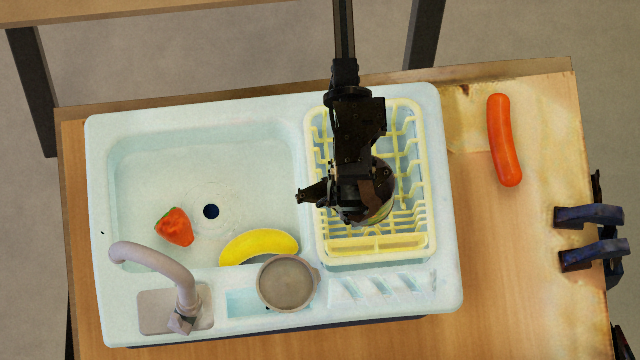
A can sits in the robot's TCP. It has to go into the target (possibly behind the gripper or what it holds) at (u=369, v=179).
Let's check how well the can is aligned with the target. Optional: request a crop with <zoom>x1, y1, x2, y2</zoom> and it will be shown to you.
<zoom>170, 50, 480, 360</zoom>
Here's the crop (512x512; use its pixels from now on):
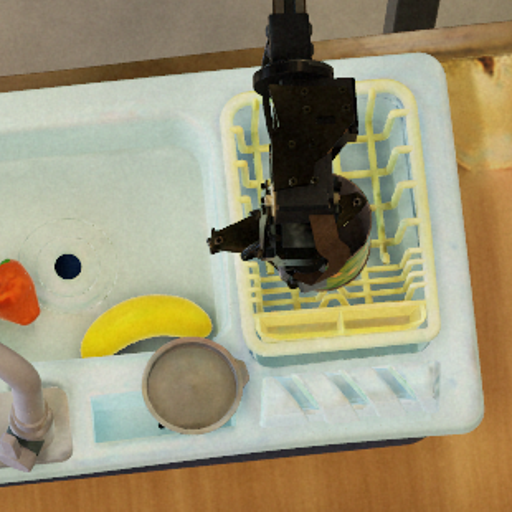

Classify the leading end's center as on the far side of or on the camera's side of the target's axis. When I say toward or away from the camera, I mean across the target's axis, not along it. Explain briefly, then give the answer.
Leading end at (320, 243), target at (329, 214)
Gap along the axis ≈ 3.1 mm
Pushed straight in, it lands at (320, 244)
Its miss has a component of 31.3 px towards the camera
Scale that way ≈ 1.46 px/mm
Offset = 31.3 / 1.46 = 21.4 mm
Answer: Camera's side

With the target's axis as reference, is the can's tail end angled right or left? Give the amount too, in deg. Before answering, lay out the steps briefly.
Leading end at (320, 243)
10 mm back along its center line: (320, 239)
If it were straight, that would be at (320, 239)
The difference has a component of 0.1 px left
At about 1.53 px/mm, that's 0.1 / 1.53 = 0.1 mm
Its tail end leans asin(0.1 / 10) = 1° that way, so its leading end points right
Answer: 1° left

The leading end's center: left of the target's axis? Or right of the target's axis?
Left
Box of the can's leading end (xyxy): [269, 195, 370, 292]
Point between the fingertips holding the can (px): (278, 233)
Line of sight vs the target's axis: 17°
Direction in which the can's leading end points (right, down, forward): [-0.01, 0.29, 0.96]
